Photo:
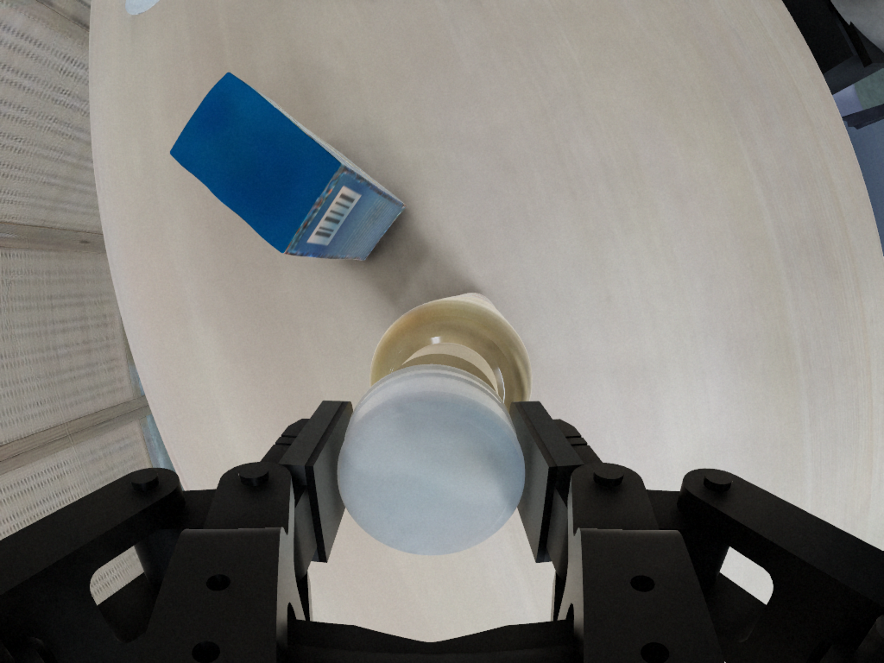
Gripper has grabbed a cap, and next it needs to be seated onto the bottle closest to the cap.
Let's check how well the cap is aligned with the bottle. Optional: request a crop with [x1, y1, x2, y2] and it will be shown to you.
[290, 290, 570, 570]
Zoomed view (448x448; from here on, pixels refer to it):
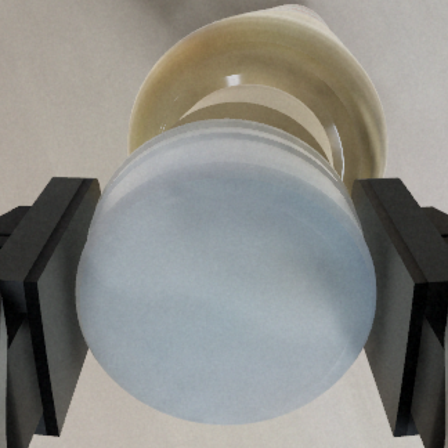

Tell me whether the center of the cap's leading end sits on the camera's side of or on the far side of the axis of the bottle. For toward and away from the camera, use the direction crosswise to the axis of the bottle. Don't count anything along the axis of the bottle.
far side

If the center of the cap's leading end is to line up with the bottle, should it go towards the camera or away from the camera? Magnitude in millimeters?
towards, 2 mm

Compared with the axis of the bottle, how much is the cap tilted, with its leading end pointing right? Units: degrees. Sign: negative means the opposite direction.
-8

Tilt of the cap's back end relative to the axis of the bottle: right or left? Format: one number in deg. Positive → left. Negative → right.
-8

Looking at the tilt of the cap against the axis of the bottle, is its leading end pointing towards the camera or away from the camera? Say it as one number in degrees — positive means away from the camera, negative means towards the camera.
-3

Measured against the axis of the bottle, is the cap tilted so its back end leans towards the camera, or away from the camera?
away
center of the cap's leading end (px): [225, 246]
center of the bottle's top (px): [238, 199]
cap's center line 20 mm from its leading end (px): [226, 313]
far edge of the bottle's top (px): [207, 284]
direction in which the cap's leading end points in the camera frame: [-0.03, -0.19, 0.98]
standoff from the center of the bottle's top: 18 mm
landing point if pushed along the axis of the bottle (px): [237, 211]
